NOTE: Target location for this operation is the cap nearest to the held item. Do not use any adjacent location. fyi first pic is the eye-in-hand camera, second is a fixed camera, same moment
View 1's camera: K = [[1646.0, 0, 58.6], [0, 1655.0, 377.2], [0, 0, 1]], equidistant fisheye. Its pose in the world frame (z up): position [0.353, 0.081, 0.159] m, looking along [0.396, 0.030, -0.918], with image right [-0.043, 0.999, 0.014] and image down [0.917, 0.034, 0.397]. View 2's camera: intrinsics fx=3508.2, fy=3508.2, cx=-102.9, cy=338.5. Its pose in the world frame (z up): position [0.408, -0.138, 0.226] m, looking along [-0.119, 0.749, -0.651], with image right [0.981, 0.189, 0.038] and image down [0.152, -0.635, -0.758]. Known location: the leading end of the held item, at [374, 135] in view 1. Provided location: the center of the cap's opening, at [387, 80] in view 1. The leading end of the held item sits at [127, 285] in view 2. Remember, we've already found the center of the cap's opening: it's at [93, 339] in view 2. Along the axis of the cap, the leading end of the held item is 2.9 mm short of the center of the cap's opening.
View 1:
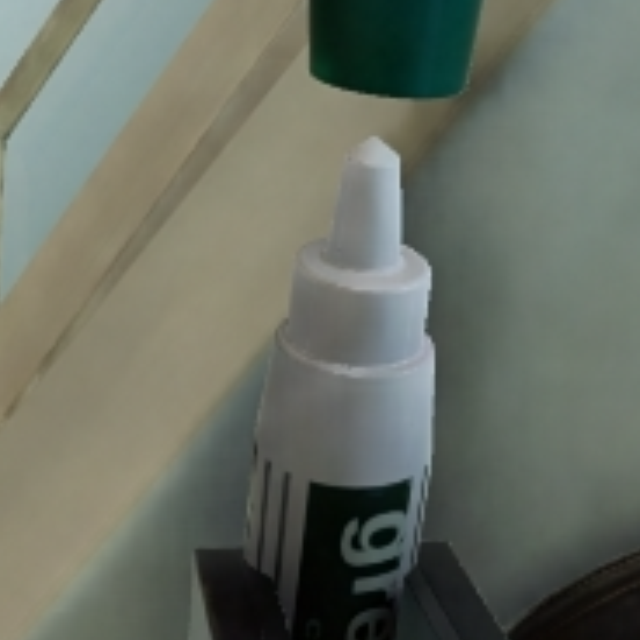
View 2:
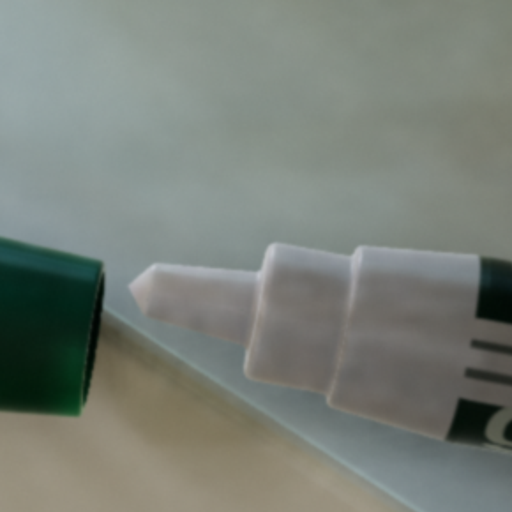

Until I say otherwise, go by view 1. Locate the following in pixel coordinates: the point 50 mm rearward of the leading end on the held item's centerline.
[323, 602]
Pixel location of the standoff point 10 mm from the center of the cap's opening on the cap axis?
[377, 182]
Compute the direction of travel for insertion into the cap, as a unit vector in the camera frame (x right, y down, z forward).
[0.04, -0.92, -0.40]
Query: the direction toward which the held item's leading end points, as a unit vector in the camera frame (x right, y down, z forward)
[0.02, -0.89, -0.46]
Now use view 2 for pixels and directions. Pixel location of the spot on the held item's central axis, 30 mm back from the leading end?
[448, 346]
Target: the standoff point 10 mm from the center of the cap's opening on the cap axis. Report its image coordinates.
[197, 355]
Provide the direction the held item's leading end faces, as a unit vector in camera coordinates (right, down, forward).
[-0.98, -0.19, 0.06]
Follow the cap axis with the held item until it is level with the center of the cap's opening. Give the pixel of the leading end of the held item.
[96, 281]
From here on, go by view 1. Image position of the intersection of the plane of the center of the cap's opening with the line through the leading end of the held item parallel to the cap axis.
[378, 103]
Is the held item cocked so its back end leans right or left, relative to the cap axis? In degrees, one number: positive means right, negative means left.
0.5
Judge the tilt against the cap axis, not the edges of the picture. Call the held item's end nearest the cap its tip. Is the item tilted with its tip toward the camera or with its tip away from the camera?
It's tilted 4.1° with its tip toward the camera.
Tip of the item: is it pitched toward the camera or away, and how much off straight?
Toward, 4.1°
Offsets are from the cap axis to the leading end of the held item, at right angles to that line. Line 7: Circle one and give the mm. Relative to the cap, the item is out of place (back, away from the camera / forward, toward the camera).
Forward, toward the camera, 10 mm
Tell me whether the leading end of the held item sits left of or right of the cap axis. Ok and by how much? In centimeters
Left, 0.1 cm
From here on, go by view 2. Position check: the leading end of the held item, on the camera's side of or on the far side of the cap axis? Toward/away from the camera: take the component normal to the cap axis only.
Camera's side
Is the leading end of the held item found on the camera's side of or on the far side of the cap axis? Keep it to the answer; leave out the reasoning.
Camera's side
